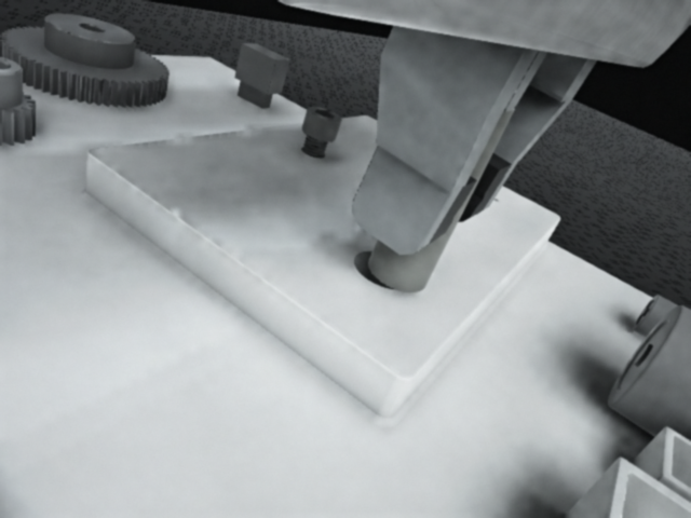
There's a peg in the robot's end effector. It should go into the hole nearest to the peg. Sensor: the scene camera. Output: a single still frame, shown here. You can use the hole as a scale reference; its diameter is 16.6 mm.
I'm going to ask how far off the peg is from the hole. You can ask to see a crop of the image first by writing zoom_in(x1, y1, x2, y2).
zoom_in(310, 200, 470, 360)
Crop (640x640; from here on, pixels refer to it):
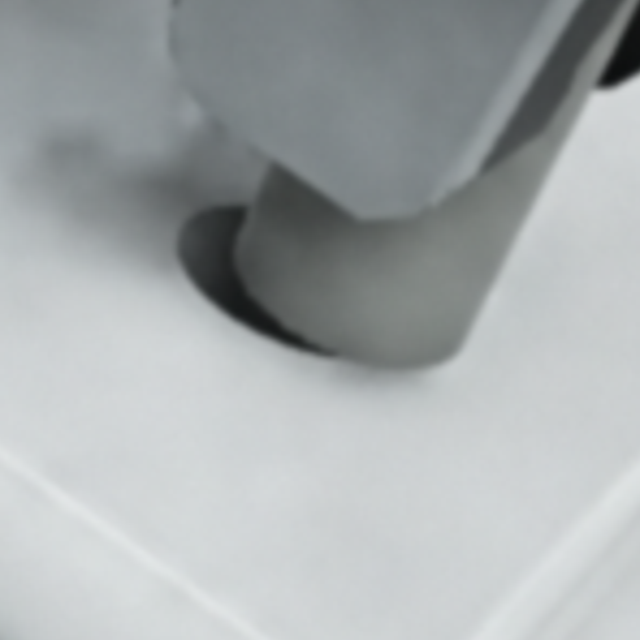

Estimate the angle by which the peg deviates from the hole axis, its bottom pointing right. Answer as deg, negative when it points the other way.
0

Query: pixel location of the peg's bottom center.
(347, 296)

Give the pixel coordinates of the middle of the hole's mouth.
(298, 277)

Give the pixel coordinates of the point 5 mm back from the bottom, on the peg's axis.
(376, 235)

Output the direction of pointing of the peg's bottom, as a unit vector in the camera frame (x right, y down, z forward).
[-0.32, 0.81, 0.50]

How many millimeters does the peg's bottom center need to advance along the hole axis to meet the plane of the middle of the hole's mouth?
0.9 mm

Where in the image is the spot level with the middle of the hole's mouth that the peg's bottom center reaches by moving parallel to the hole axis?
(343, 306)

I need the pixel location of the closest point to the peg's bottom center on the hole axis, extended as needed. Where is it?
(303, 267)
